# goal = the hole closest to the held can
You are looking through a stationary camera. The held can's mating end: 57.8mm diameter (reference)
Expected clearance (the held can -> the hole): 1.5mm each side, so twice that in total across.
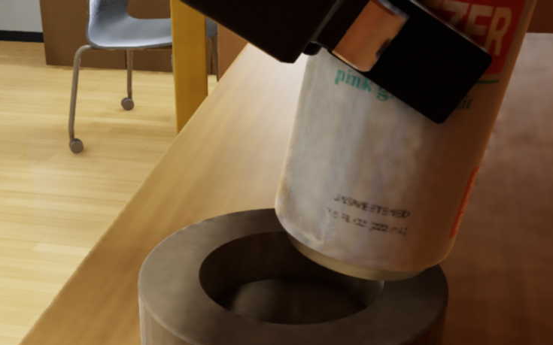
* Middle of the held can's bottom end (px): (355, 245)
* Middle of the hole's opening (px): (290, 273)
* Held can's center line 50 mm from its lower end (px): (396, 100)
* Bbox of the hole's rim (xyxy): [199, 231, 383, 324]
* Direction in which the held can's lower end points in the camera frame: [-0.16, 0.87, 0.46]
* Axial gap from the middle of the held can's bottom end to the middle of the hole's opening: 10 mm
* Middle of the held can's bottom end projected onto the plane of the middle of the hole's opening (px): (354, 271)
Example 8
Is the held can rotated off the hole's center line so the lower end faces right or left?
Left
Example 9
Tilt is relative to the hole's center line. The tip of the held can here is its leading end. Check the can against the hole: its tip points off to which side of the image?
Left
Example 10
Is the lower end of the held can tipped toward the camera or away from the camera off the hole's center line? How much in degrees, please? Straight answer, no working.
Toward, 2°
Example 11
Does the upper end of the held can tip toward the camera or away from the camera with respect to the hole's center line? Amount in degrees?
Away, 2°
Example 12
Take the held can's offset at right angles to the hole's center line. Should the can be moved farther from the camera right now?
No
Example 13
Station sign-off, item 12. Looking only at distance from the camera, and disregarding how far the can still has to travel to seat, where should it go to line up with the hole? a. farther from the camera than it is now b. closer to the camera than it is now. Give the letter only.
b
